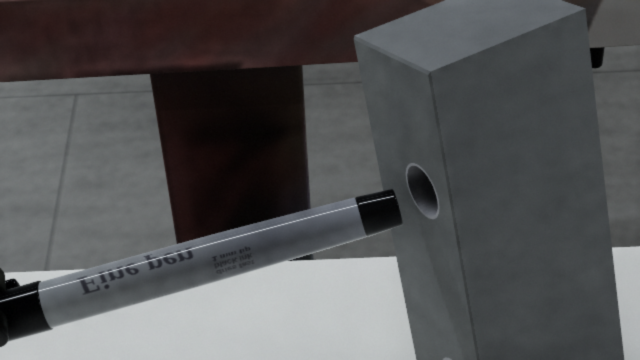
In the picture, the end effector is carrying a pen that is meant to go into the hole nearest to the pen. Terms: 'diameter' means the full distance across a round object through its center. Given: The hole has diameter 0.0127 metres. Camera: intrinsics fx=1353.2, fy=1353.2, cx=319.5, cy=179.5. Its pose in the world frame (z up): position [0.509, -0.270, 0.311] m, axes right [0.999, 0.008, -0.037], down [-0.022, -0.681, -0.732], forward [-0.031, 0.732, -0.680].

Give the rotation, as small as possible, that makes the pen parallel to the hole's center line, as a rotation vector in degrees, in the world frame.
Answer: [-5, 8, 20]

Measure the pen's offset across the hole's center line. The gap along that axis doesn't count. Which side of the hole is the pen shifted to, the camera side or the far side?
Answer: The far side, 5.8 mm.

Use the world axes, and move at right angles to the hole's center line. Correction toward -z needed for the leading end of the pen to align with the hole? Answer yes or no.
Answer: no

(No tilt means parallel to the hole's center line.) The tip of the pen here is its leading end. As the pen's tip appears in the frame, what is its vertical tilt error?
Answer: Tip tilted down

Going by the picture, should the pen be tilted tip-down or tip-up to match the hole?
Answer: tip-up

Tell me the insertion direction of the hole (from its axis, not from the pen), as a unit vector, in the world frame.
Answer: [0.86, 0.51, 0.00]

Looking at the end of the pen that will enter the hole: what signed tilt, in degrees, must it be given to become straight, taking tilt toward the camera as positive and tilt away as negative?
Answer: -20°

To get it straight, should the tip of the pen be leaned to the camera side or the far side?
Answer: Lean it 20° to the far side.
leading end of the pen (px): (399, 206)
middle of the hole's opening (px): (422, 191)
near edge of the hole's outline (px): (432, 186)
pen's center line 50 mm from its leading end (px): (194, 263)
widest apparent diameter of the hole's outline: 55 px
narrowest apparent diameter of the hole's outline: 22 px
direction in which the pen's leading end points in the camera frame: [0.96, -0.27, 0.00]
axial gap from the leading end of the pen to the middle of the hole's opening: 4.4 mm
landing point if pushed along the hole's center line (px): (415, 199)
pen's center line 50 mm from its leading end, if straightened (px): (209, 291)
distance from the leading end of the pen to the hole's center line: 5.9 mm
